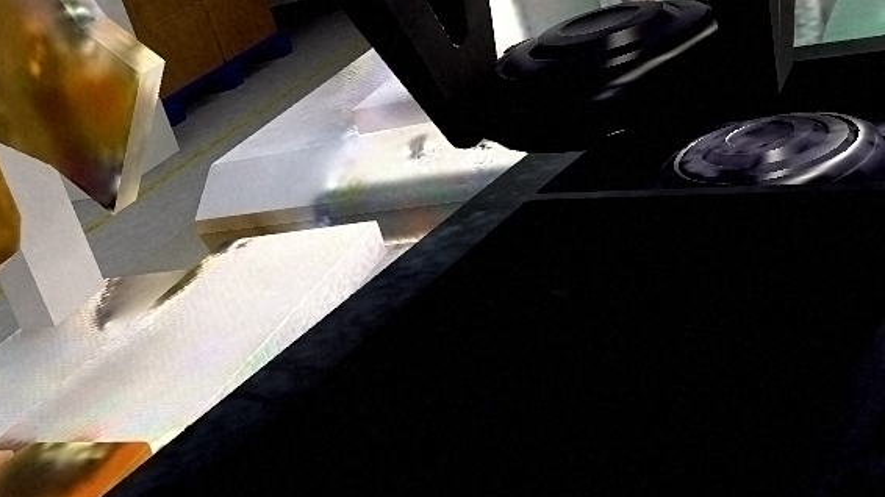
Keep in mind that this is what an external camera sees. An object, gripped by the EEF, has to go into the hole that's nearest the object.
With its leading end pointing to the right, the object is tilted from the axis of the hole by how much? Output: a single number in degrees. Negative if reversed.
0
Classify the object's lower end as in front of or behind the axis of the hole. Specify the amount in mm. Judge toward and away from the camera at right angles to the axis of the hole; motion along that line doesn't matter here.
behind, 16.5 mm
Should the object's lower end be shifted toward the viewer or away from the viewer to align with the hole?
toward
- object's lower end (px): (621, 101)
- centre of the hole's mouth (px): (627, 287)
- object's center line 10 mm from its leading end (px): (603, 38)
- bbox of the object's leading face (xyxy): [490, 51, 764, 158]
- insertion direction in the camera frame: [0.33, 0.91, 0.25]
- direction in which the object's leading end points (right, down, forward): [0.33, 0.91, 0.26]
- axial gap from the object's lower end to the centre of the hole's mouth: 21.5 mm
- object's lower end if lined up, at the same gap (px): (586, 147)
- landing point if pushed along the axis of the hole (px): (656, 232)
